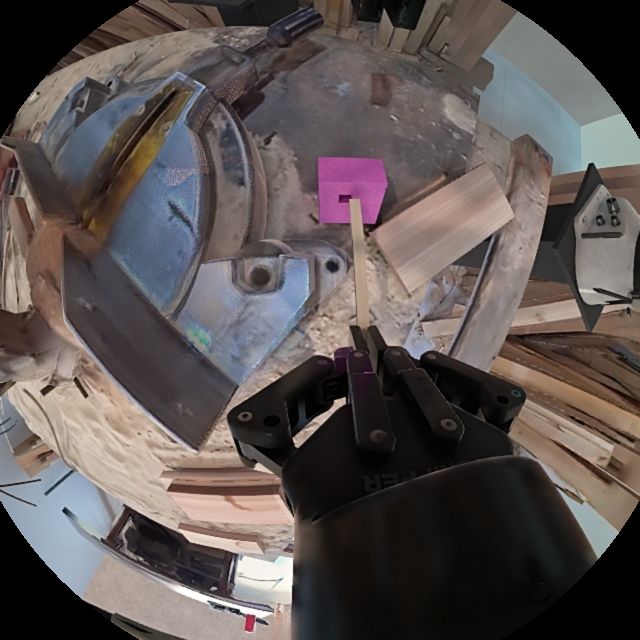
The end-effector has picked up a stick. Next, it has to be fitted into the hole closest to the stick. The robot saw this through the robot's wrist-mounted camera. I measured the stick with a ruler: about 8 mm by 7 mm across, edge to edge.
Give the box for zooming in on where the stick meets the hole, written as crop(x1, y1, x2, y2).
crop(310, 150, 410, 250)
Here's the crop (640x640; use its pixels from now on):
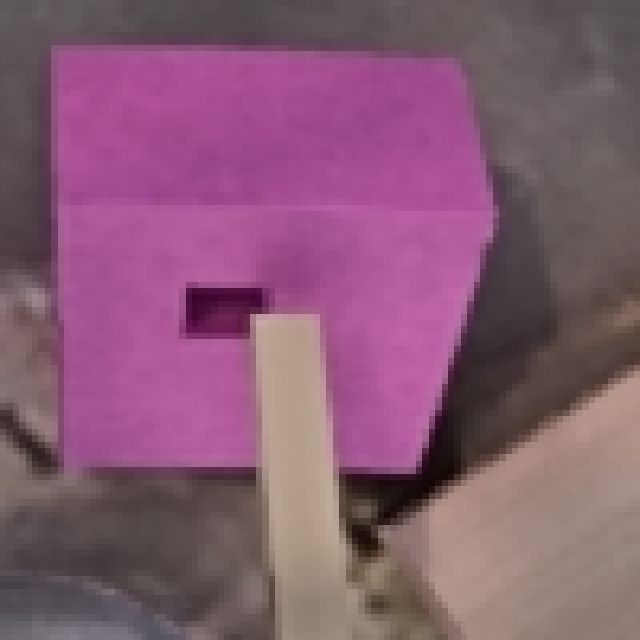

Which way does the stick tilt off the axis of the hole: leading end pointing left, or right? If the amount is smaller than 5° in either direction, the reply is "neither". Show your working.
Leading end at (282,329)
30 mm back along its center line: (302,541)
If it were straight, that would be at (303,528)
The difference has a component of 2.3 px left
At about 8.77 px/mm, that's 2.3 / 8.77 = 0.3 mm
Its tail end leans asin(0.3 / 30) = 1° that way, so its leading end points right
Answer: neither

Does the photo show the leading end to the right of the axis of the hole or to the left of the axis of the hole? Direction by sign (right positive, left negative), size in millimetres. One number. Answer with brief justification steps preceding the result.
Leading end at (282,329), hole at (227,312)
Gap along the axis ≈ 7.9 mm
Pushed straight in, it lands at (277,283)
Its miss has a component of 52.7 px right
Scale that way ≈ 7.95 px/mm
Offset = 52.7 / 7.95 = 6.6 mm
Answer: 6.6

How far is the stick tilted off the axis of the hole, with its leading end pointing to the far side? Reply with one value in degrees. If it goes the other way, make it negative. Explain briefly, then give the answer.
If it were straight, the stick would be seen about 50° from end-on
It's seen about 55° from end-on
Its tail end leans 55 - 50 = 5° to the far side, so its leading end points to the near side
Answer: -5

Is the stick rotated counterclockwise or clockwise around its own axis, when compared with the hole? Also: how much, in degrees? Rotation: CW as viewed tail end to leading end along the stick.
Hard to tell from this view: probably between 23° clockwise and 14° counterclockwise. A closer look or another angle would help.

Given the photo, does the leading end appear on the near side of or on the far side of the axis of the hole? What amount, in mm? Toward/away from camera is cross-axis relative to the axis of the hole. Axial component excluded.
near side, 4.9 mm

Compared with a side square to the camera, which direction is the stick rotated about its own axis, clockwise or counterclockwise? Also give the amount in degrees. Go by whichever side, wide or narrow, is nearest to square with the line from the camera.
Can't tell exactly from this view: somewhere between 41° clockwise and 3° clockwise. A closer look or another angle would help.

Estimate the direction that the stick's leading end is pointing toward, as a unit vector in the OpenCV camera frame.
[-0.02, -0.99, 0.14]

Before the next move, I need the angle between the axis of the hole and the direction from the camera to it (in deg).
49°

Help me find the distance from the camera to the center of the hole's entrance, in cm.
21.4 cm

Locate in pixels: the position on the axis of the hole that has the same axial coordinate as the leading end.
(231,357)
